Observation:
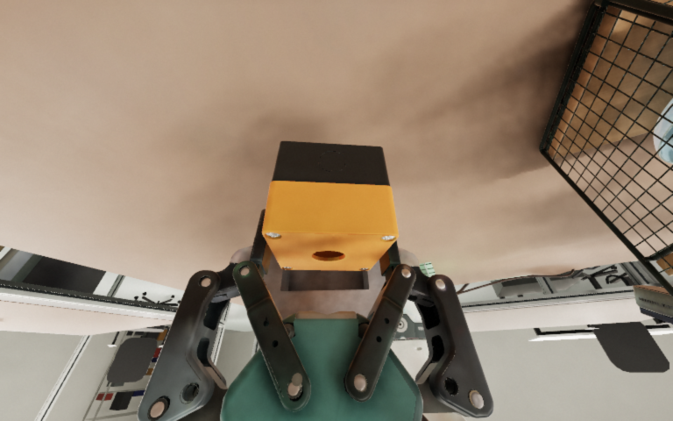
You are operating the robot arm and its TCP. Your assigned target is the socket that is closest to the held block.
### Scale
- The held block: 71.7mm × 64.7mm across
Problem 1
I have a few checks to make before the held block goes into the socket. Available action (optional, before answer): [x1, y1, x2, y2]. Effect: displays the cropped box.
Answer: [220, 120, 410, 310]
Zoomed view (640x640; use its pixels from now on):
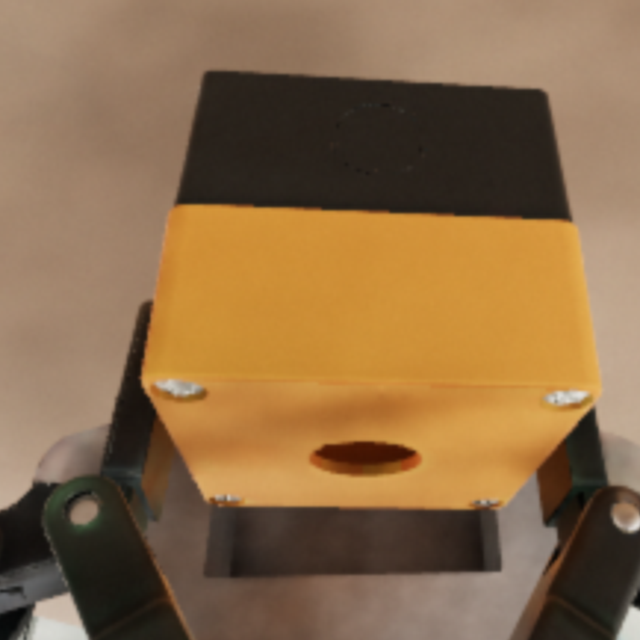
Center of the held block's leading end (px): (359, 385)
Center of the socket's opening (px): (354, 447)
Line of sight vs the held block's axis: 23°
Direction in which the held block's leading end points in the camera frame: [-0.08, 0.49, 0.87]
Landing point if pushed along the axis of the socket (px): (362, 425)
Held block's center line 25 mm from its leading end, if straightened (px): (356, 332)
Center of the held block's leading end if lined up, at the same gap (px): (351, 408)
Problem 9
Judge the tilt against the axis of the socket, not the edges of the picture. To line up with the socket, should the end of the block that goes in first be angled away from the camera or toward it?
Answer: toward
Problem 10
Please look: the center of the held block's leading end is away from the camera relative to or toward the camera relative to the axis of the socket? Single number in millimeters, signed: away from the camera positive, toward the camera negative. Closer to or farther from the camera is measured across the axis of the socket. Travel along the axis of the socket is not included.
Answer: 6.5
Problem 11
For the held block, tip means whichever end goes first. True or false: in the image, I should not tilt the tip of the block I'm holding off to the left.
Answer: True
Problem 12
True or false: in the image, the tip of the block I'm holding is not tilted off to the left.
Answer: False
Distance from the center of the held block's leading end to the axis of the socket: 7.0 mm
